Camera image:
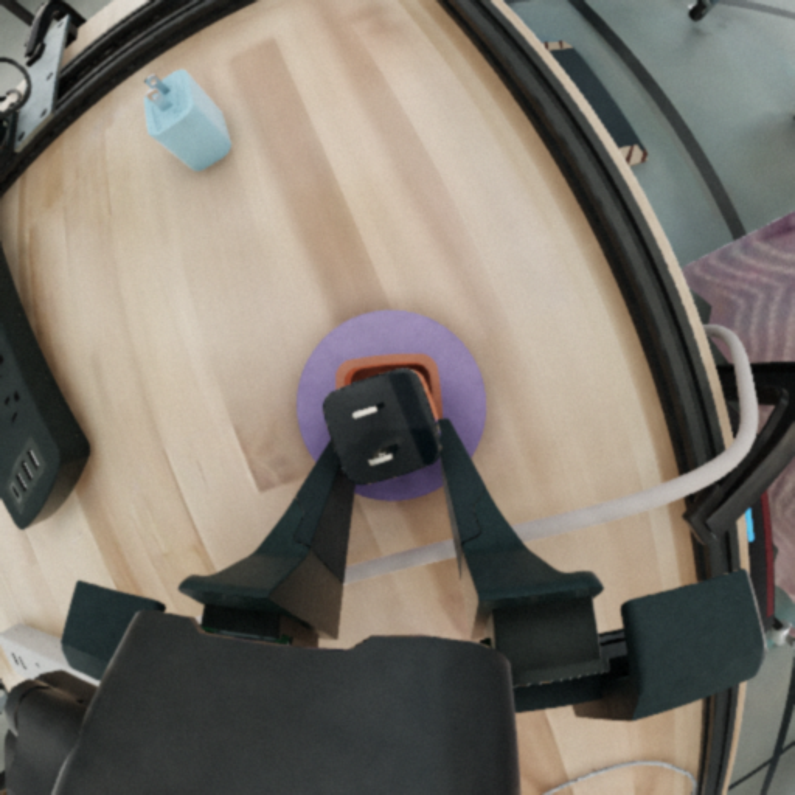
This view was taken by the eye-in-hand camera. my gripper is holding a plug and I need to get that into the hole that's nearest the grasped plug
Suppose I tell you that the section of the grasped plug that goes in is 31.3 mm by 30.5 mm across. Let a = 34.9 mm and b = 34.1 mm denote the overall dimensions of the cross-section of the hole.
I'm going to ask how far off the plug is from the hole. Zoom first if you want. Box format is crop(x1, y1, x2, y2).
crop(320, 300, 500, 480)
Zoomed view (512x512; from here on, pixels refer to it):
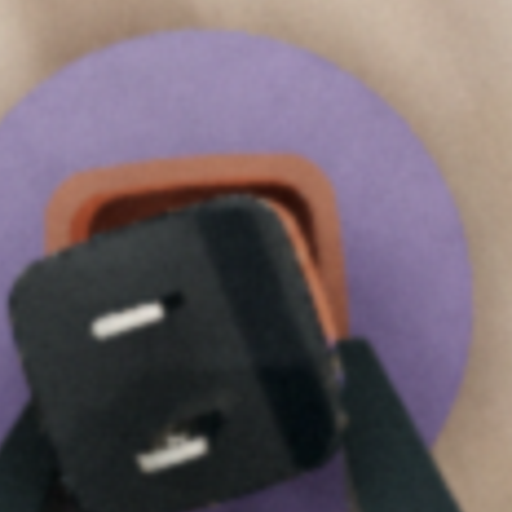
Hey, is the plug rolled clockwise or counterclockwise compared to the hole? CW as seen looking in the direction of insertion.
Counterclockwise
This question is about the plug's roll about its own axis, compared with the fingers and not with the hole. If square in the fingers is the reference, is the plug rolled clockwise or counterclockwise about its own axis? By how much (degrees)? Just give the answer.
Counterclockwise, 13 degrees
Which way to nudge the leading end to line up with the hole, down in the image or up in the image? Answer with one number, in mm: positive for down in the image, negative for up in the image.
-3.3
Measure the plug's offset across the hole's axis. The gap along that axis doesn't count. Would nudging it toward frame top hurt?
No
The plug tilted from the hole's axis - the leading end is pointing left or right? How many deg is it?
0 degrees
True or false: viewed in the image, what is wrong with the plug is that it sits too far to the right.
True
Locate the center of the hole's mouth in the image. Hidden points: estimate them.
x=195, y=304
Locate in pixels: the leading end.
x=213, y=330
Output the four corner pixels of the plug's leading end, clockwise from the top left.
x=70, y=258, x=288, y=186, x=358, y=402, x=140, y=469
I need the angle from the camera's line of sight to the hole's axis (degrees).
8 degrees
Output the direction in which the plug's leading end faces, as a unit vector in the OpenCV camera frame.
[0.10, -0.05, 0.99]
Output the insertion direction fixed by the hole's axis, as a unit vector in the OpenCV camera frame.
[0.10, -0.03, 0.99]
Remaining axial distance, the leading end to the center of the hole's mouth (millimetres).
Can't tell exactly when looking along the axis: roughly 0 to 11 mm. A look from the side would settle it.
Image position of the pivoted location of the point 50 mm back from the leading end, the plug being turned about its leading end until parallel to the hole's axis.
x=154, y=372
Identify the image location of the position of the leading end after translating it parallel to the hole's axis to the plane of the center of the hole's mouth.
x=215, y=328
